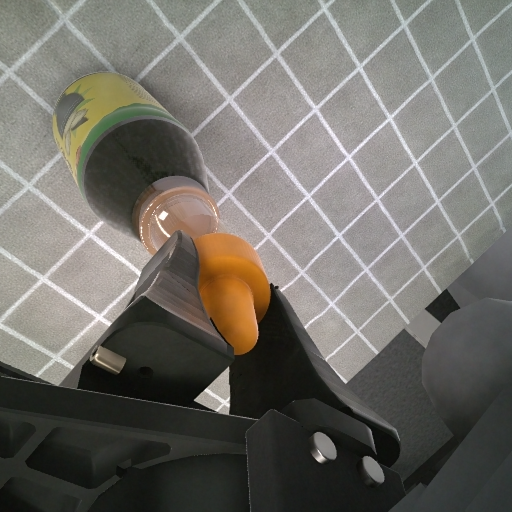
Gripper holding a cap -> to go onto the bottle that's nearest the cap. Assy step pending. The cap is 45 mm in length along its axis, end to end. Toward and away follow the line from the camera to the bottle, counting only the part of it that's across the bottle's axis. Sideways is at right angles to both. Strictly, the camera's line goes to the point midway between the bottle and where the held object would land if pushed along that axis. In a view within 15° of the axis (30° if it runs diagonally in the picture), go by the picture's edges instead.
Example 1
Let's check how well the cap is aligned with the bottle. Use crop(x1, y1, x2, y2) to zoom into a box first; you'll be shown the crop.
crop(70, 150, 360, 440)
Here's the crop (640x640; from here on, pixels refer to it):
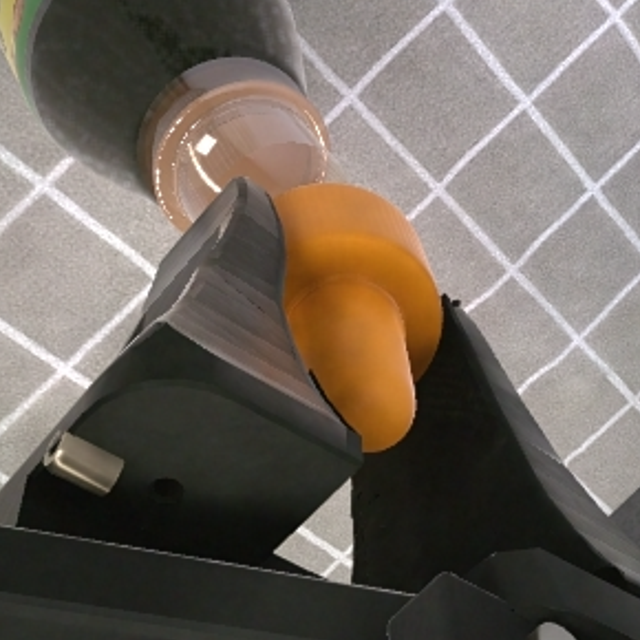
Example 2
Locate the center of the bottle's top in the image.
(250, 173)
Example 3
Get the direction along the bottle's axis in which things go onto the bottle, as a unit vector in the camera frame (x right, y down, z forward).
[-0.42, -0.47, 0.77]
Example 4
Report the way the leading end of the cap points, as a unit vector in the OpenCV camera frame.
[-0.21, -0.38, 0.90]
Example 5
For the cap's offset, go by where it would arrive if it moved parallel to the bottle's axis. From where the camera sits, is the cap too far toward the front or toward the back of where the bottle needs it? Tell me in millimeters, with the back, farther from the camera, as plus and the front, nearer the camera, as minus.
+2.6 mm
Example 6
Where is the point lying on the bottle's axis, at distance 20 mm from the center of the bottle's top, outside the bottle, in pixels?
(291, 229)
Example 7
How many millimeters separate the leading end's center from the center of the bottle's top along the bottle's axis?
31.4 mm
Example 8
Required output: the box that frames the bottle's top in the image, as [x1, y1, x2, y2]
[176, 104, 320, 239]
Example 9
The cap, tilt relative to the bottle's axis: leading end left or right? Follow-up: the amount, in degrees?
7° right
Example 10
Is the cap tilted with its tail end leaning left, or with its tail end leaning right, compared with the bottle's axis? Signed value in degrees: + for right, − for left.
-7
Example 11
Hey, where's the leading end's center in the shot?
(322, 277)
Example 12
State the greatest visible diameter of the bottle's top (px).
153
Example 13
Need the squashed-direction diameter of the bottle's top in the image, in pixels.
128
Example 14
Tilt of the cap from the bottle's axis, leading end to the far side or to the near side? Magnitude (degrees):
13° to the far side
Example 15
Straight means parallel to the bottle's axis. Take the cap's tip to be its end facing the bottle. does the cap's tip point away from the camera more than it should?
yes
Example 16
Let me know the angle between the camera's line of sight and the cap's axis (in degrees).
26
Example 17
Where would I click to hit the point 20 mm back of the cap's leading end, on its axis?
(344, 336)
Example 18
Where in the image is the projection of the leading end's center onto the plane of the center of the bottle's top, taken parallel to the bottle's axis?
(255, 185)
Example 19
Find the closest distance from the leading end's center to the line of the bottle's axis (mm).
2.6
